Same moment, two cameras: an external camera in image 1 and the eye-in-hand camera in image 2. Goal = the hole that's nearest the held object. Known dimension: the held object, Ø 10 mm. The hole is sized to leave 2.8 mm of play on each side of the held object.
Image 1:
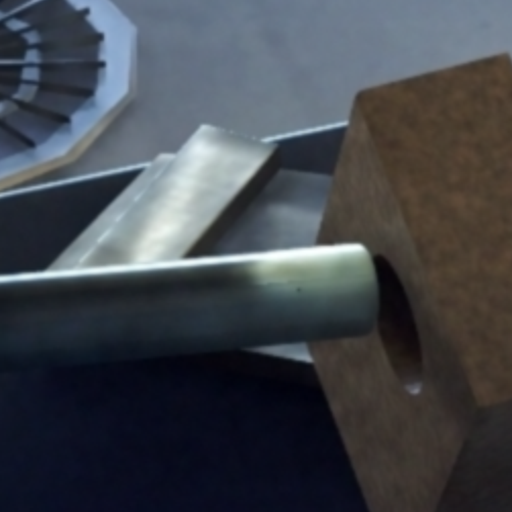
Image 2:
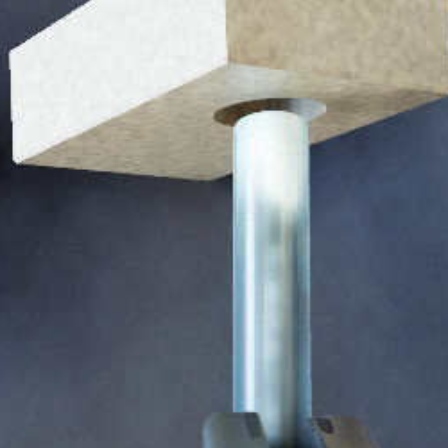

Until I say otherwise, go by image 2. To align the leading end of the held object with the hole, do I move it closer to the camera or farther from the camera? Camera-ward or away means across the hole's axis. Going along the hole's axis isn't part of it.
farther
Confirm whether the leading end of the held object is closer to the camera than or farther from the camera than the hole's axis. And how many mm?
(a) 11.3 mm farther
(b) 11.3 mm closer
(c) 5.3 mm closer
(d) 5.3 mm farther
c
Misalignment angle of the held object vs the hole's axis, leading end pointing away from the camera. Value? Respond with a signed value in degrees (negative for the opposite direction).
10
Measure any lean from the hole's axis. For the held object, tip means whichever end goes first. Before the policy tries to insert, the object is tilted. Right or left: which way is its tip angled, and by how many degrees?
Right, 2 degrees
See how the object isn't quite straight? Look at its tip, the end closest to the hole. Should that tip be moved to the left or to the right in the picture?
Left
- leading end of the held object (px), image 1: (365, 289)
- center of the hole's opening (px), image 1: (395, 324)
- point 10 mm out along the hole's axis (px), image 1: (309, 348)
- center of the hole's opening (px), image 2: (269, 113)
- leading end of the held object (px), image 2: (270, 125)
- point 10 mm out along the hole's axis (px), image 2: (272, 184)
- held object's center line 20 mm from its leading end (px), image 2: (271, 265)
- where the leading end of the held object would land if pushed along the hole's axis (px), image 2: (270, 103)
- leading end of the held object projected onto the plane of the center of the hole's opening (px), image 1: (391, 282)
